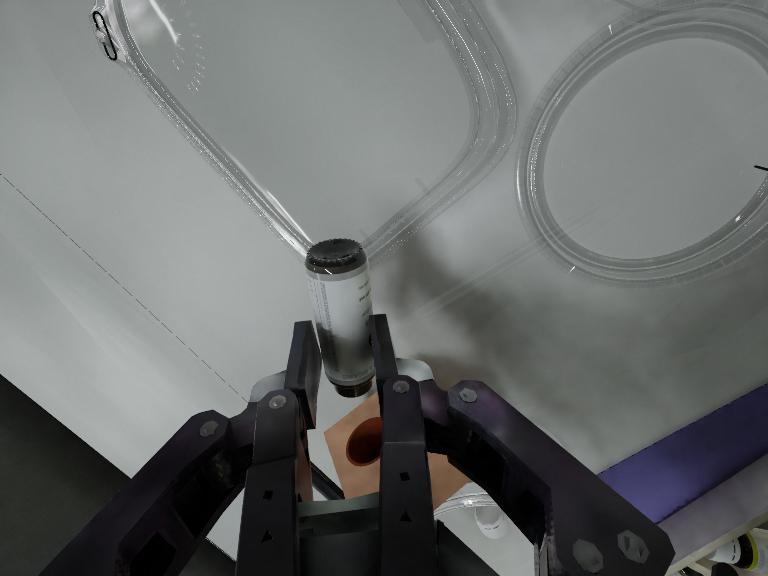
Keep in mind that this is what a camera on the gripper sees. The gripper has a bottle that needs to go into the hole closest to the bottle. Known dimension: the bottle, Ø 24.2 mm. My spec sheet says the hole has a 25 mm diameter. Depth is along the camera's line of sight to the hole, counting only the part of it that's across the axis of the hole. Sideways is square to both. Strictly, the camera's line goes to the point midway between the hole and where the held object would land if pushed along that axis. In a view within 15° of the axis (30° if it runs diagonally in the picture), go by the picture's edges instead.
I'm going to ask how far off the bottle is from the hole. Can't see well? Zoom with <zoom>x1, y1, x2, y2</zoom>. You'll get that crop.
<zoom>160, 200, 480, 520</zoom>
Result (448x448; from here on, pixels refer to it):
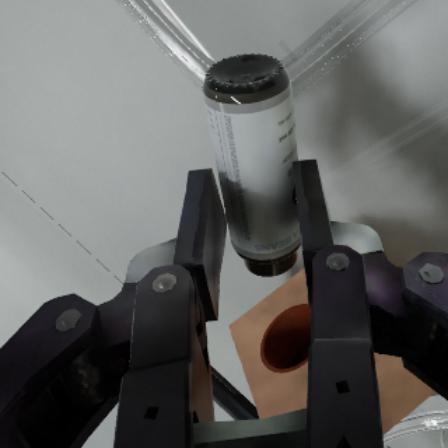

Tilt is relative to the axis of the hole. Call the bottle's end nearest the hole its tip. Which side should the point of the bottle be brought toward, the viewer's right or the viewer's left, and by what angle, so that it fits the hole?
The viewer's right, 21°

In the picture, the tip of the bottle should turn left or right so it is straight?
right

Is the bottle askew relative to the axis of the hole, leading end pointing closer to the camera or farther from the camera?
farther

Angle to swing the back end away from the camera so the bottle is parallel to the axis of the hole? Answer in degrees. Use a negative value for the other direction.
+14
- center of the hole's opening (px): (292, 336)
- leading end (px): (270, 256)
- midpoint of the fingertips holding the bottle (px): (260, 190)
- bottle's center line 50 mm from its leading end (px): (253, 131)
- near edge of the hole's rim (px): (308, 356)
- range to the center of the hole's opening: 21.1 cm
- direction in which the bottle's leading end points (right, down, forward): [0.06, 0.85, 0.53]
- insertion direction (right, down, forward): [0.47, 0.75, 0.46]
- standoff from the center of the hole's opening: 0.0381 m
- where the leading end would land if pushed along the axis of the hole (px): (322, 321)
